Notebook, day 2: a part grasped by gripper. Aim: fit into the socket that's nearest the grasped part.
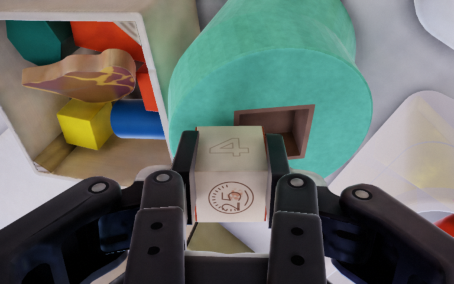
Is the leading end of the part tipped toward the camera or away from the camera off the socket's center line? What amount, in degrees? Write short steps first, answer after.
Leading end at (229, 151)
20 mm back along its center line: (229, 181)
If it were straight, that would be at (235, 185)
The difference has a component of 4.6 px toward the camera
At about 1.53 px/mm, that's 4.6 / 1.53 = 3.0 mm
Its tail end leans asin(3.0 / 20) = 9° that way, so its leading end points away from the camera
So: Away, 9°
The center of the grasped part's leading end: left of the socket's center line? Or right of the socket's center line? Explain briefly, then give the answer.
Leading end at (229, 151), socket at (271, 136)
Gap along the axis ≈ 9.0 mm
Pushed straight in, it lands at (226, 137)
Its miss has a component of 44.1 px left
Scale that way ≈ 2.11 px/mm
Offset = 44.1 / 2.11 = 20.9 mm
So: Left
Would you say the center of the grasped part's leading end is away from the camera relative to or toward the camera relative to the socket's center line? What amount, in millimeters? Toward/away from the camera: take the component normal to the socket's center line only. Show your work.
Leading end at (229, 151), socket at (271, 136)
Gap along the axis ≈ 9.0 mm
Pushed straight in, it lands at (226, 137)
Its miss has a component of 8.7 px toward the camera
Scale that way ≈ 1.5 px/mm
Offset = 8.7 / 1.5 = 5.8 mm
So: Toward, 5.8 mm
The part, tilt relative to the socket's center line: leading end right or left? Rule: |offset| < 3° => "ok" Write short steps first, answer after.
Leading end at (229, 151)
20 mm back along its center line: (229, 181)
If it were straight, that would be at (235, 185)
The difference has a component of 4.1 px left
At about 2.4 px/mm, that's 4.1 / 2.4 = 1.7 mm
Its tail end leans asin(1.7 / 20) = 5° that way, so its leading end points right
So: Right
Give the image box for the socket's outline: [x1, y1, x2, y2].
[237, 108, 309, 161]
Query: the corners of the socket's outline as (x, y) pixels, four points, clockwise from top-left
(238, 114), (309, 108), (300, 155), (237, 161)
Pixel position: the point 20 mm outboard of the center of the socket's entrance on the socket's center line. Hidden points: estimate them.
(280, 167)
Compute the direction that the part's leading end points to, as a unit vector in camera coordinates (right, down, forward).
[0.00, -0.60, 0.80]
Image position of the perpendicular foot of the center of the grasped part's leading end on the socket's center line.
(275, 149)
